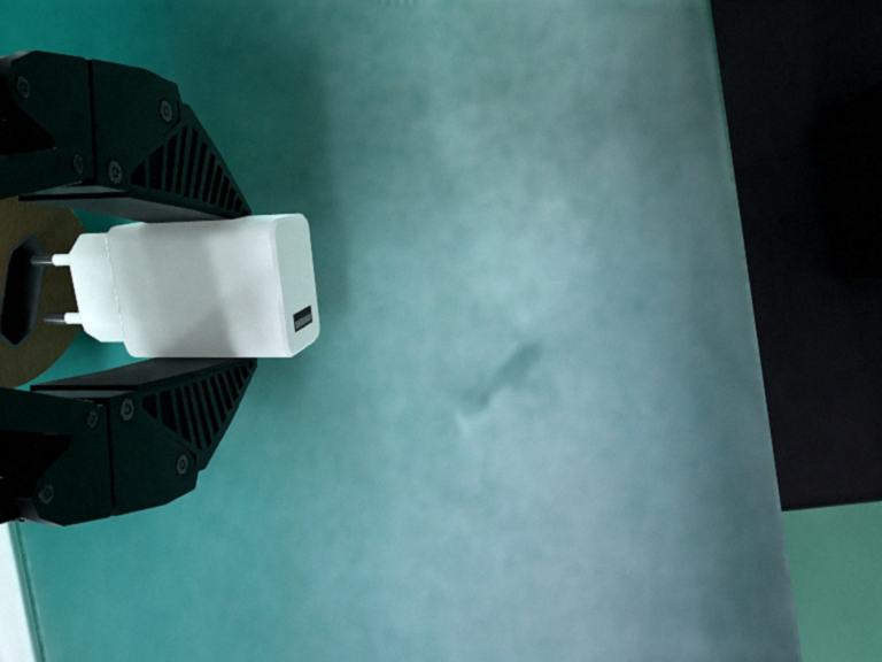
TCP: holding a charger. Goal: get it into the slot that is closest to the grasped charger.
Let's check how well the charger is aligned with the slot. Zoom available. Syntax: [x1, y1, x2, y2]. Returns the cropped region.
[0, 70, 510, 580]
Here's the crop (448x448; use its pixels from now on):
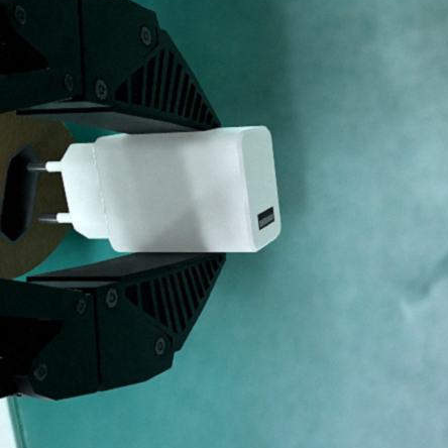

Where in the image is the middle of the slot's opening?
(20, 195)

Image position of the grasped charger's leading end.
(33, 193)

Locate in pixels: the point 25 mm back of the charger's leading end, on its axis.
(93, 191)

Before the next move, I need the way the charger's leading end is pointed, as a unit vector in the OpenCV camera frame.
[-0.98, 0.01, 0.22]

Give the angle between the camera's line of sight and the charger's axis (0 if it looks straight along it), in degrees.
47

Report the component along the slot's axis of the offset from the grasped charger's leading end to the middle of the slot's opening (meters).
0.0054

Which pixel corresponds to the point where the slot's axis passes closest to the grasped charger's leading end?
(33, 198)

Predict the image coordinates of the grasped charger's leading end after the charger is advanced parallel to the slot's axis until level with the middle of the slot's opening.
(20, 189)

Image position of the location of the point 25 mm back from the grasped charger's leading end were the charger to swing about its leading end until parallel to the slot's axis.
(94, 208)

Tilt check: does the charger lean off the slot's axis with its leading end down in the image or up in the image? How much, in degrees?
13° down

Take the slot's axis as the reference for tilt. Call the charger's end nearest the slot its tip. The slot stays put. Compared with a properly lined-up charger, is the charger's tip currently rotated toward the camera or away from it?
The tip is rotated 5° away from the camera.

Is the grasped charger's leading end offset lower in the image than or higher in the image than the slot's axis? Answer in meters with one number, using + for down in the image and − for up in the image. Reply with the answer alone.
-0.0019

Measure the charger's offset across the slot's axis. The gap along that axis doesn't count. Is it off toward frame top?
Yes
